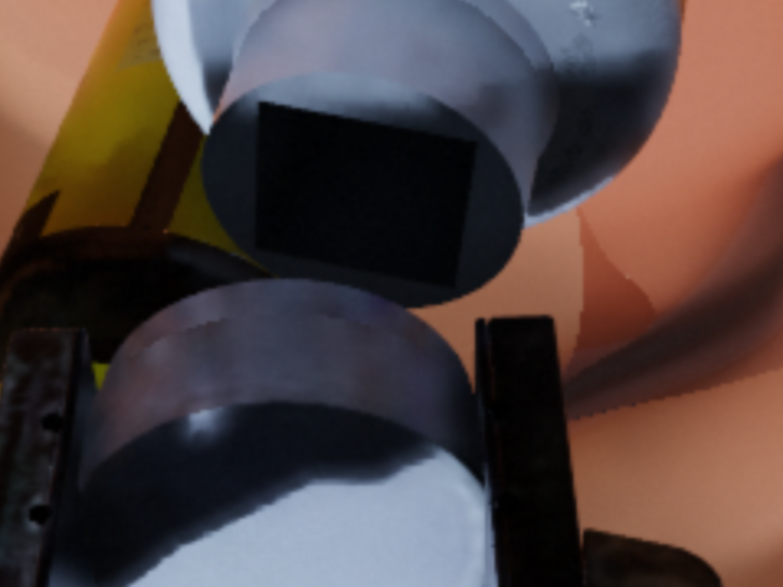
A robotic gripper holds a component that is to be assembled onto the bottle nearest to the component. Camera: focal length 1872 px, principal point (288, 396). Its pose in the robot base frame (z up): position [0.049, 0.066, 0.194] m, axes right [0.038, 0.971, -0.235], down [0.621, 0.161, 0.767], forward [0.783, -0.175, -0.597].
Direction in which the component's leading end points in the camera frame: [0.02, -0.73, 0.68]
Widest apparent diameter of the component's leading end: 374 px
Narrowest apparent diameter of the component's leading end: 251 px
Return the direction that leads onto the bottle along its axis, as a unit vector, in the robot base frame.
[0.00, 0.00, -1.00]
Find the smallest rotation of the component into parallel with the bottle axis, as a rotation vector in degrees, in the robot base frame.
[13, 4, 0]
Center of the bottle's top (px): (359, 198)
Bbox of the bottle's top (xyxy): [200, 71, 523, 310]
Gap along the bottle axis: 17.6 mm
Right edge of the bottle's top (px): (518, 246)
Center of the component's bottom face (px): (287, 414)
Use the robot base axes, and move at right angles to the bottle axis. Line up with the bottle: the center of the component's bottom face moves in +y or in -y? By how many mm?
+y, 3.5 mm
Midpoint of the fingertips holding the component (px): (285, 391)
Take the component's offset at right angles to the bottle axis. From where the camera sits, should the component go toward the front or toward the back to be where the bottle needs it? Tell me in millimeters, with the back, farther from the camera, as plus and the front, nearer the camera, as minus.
-13.5 mm
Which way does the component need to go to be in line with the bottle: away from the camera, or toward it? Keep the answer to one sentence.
It needs to go toward the camera.
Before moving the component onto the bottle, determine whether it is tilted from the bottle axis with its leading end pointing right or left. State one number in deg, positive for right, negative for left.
-12
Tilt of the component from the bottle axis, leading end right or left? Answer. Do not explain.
Left
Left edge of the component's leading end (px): (101, 387)
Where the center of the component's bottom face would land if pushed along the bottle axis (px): (327, 282)
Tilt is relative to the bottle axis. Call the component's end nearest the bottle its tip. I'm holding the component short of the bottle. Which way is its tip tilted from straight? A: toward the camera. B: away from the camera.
B
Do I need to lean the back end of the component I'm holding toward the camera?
No.
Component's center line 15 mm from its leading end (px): (284, 534)
